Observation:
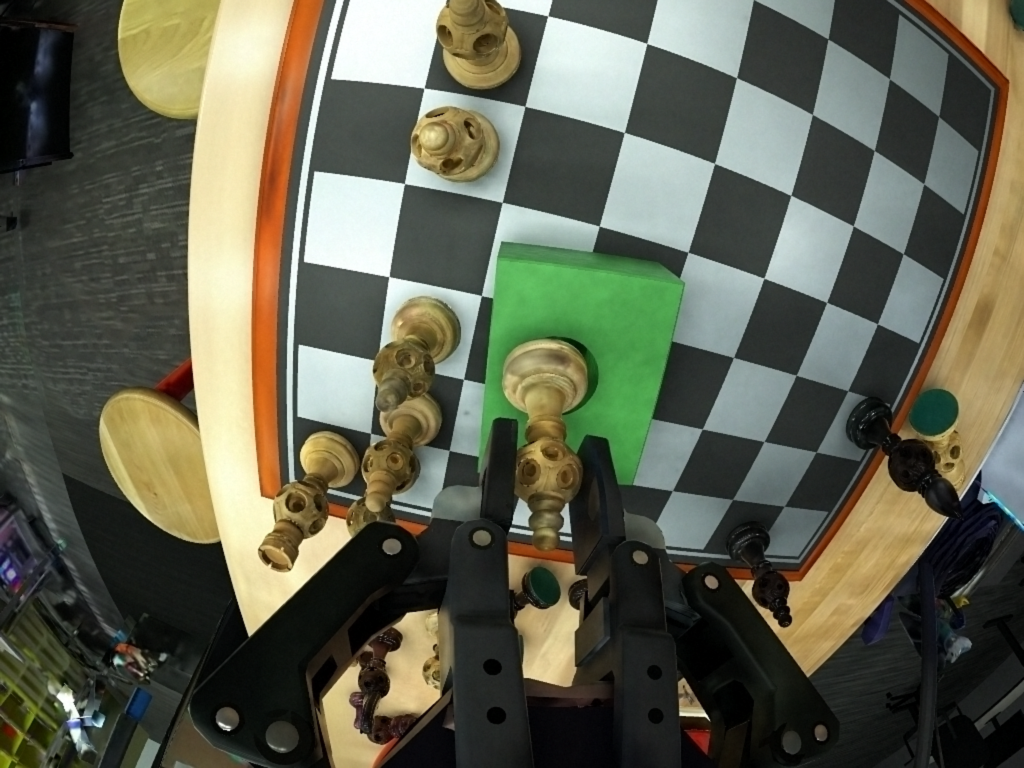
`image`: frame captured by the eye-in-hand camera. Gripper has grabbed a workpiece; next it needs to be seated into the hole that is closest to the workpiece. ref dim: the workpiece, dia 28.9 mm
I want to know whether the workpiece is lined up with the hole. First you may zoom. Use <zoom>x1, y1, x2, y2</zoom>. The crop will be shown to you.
<zoom>400, 220, 790, 610</zoom>
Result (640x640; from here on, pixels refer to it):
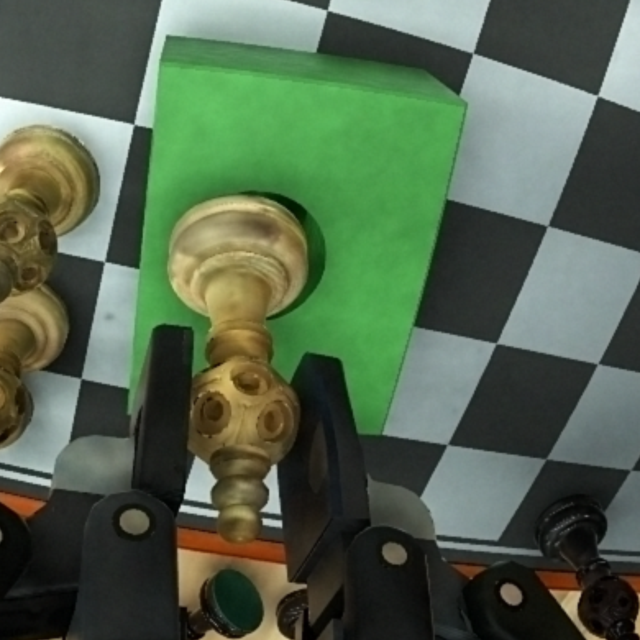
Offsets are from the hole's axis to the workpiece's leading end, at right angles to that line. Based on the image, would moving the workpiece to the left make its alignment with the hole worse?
Yes
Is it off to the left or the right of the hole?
left
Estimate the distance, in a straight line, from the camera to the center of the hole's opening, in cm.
17.1 cm
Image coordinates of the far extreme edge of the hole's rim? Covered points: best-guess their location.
[262, 321]
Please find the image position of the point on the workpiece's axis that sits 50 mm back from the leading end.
[242, 449]
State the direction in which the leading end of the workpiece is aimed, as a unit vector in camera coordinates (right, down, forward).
[0.03, -0.71, 0.70]
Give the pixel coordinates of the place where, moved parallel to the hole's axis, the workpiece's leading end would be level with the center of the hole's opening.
[237, 234]
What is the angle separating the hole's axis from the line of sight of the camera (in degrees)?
26°
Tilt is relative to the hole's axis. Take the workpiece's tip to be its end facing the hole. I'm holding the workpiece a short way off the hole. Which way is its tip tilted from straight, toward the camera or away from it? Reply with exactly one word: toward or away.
toward
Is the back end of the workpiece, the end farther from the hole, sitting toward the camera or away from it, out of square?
Away from it
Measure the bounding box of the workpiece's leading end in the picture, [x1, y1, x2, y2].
[170, 191, 305, 289]
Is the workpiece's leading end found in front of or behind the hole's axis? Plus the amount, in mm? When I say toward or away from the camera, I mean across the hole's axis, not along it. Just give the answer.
in front, 6 mm
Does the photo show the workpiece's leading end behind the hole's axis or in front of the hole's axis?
in front
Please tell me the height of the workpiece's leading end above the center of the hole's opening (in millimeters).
5 mm
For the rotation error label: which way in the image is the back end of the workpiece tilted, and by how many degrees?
Left, 4°
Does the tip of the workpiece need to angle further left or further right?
Further left
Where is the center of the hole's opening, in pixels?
[254, 259]
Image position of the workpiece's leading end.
[238, 243]
